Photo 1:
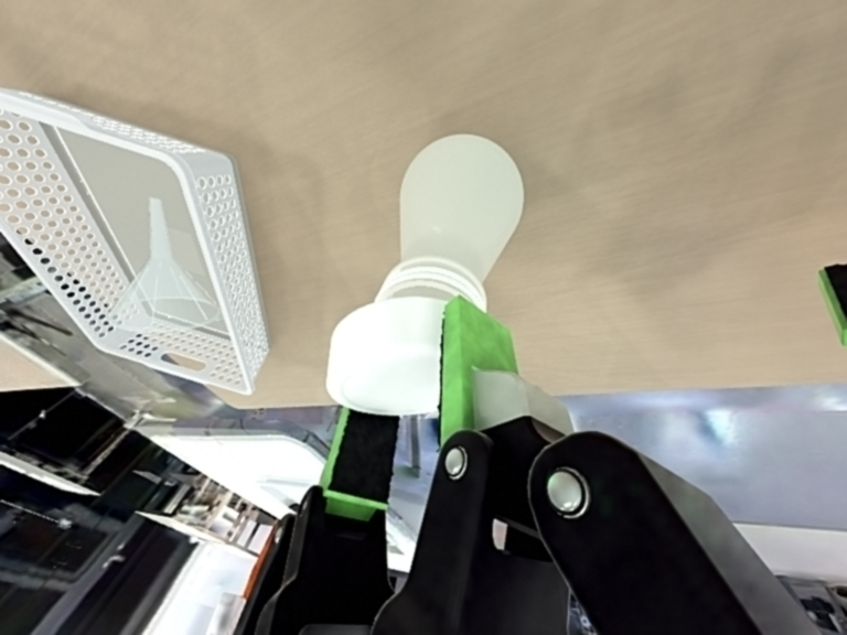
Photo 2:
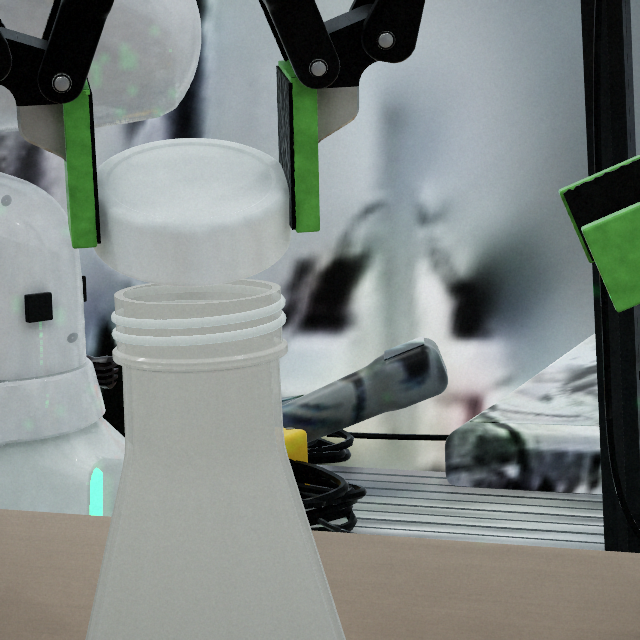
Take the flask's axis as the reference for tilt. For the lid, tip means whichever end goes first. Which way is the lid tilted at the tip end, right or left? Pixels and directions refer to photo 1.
Left
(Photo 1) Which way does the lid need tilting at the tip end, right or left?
Right
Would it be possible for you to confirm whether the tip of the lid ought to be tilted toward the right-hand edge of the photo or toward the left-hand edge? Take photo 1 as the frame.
It ought to be tilted toward the right-hand edge.
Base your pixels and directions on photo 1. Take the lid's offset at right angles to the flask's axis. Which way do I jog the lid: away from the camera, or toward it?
away
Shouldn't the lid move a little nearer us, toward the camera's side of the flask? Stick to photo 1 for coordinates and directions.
No
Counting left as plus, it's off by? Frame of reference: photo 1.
4.7 mm
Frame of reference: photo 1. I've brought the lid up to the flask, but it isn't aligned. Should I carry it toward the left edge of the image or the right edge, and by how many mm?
The right edge, 4.7 mm
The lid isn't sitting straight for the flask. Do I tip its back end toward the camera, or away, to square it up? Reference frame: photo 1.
Toward
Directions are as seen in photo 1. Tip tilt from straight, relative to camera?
11° toward the camera.
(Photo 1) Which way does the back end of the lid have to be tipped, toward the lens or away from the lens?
Toward the lens
